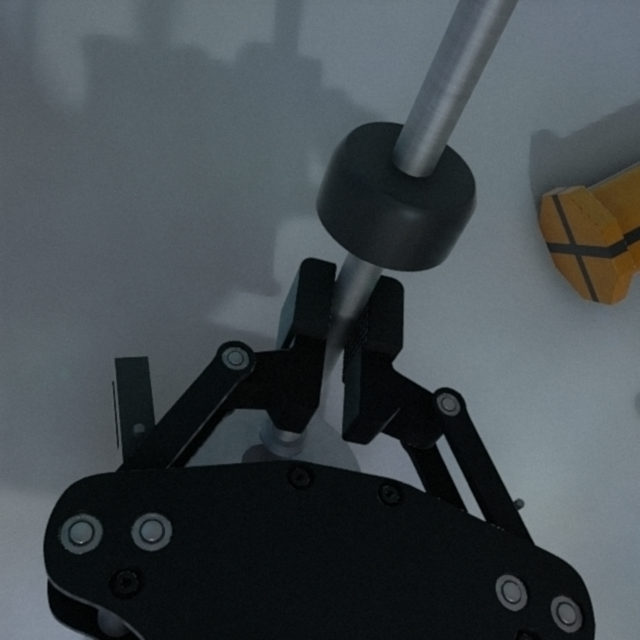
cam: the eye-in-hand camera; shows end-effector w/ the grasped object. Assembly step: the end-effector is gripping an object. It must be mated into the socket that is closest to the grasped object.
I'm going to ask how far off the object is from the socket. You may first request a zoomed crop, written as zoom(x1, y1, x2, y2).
zoom(200, 370, 340, 510)
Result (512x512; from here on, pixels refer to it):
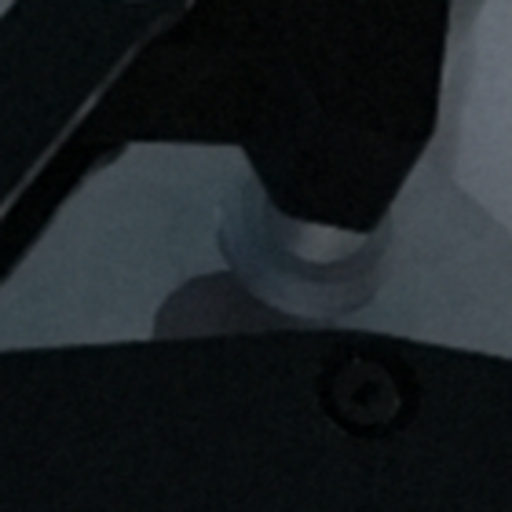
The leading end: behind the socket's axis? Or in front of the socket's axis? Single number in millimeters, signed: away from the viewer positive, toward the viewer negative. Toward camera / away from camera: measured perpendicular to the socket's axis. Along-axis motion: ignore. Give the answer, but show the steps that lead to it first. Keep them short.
Leading end at (303, 243), socket at (252, 351)
Gap along the axis ≈ 12.2 mm
Pushed straight in, it lands at (259, 345)
Its miss has a component of 7.8 px away from the viewer
Scale that way ≈ 9.89 px/mm
Offset = 7.8 / 9.89 = 0.8 mm
So: +0.8
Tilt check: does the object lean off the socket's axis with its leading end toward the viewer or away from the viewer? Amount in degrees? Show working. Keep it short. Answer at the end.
Leading end at (303, 243)
10 mm back along its center line: (338, 170)
If it were straight, that would be at (342, 153)
The difference has a component of 16.0 px toward the viewer
At about 9.71 px/mm, that's 16.0 / 9.71 = 1.6 mm
Its tail end leans asin(1.6 / 10) = 9° that way, so its leading end points away from the viewer
So: away, 9°
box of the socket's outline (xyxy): [151, 270, 352, 437]
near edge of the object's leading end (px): (271, 317)
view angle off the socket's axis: 42°
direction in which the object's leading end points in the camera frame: [-0.28, 0.64, 0.71]
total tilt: 10°
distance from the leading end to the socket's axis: 0.8 mm
